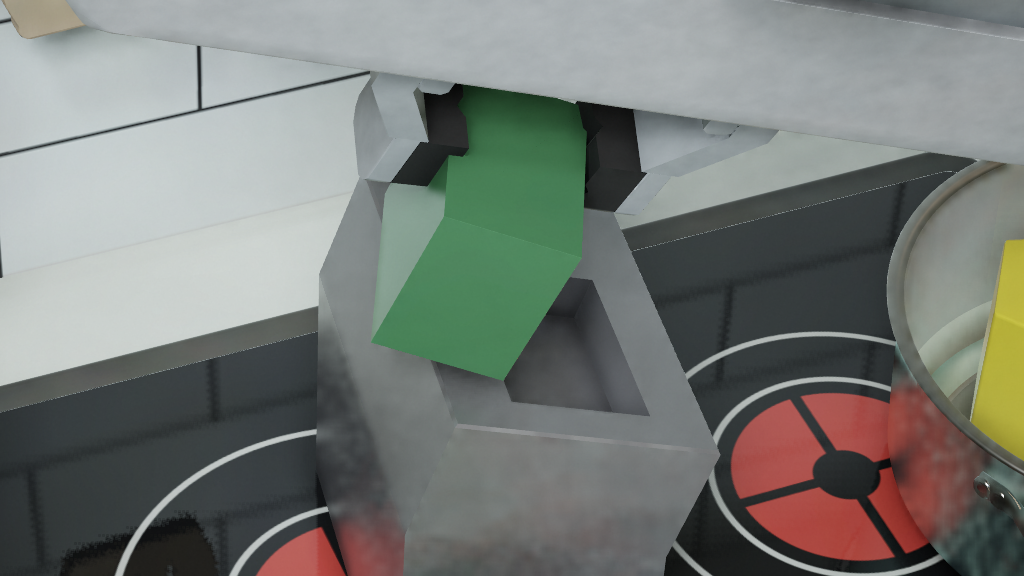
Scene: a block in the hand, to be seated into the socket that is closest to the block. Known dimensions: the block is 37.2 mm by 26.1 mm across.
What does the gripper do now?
Tilt the block's tail end 5° left and 12° away from the camera, pivoting on its leading end. Roll it 14° counterclockwise, as seen from its tail end. Move the block 23.3 mm right and 14.8 mm away from the camera. Then guide it straight in.
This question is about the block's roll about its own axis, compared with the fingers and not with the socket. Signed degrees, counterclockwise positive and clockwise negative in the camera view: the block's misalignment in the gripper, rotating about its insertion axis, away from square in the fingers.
-12°
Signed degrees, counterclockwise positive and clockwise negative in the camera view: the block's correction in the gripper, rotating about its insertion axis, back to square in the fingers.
12°
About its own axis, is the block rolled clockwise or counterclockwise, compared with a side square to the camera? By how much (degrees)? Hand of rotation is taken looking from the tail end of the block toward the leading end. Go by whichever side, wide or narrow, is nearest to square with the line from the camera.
counterclockwise, 20°
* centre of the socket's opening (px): (553, 338)
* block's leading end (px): (443, 285)
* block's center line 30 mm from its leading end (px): (502, 186)
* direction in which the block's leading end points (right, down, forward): [-0.37, 0.60, 0.71]
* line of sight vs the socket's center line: 56°
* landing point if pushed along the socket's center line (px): (424, 327)
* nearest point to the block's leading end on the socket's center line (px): (572, 298)
